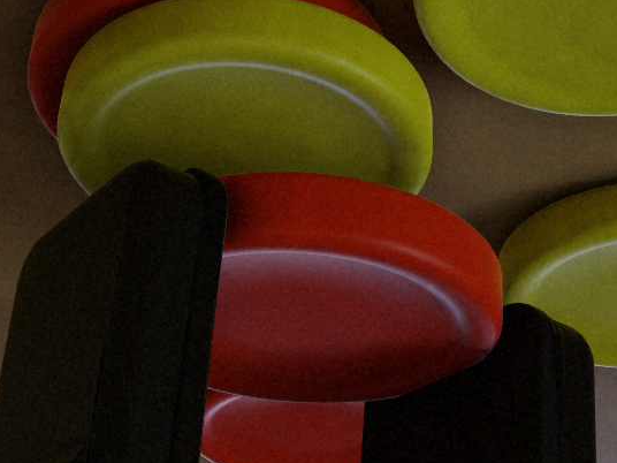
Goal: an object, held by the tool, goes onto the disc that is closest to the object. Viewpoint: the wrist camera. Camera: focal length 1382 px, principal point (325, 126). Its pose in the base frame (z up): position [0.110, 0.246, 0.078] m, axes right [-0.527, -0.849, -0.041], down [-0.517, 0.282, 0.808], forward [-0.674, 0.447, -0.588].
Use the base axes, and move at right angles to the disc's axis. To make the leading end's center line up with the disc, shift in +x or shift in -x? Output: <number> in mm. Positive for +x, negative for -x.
2.9
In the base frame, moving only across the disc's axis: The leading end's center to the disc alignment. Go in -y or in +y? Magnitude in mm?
4.6 mm +y
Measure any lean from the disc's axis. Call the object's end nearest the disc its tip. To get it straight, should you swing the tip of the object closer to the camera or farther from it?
farther
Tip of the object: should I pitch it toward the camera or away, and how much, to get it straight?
Away, 4°
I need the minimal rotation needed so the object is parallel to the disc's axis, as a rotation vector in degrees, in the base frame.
[2, 3, 0]
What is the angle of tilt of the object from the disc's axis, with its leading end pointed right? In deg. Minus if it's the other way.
0
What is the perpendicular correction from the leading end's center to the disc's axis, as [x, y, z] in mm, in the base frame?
[2.9, 4.6, 0.0]
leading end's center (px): (302, 266)
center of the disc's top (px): (244, 162)
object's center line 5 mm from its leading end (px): (298, 324)
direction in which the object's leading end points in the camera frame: [0.05, -0.84, 0.54]
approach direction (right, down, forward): [0.04, -0.81, 0.59]
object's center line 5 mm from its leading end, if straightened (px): (299, 322)
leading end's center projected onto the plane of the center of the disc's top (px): (308, 164)
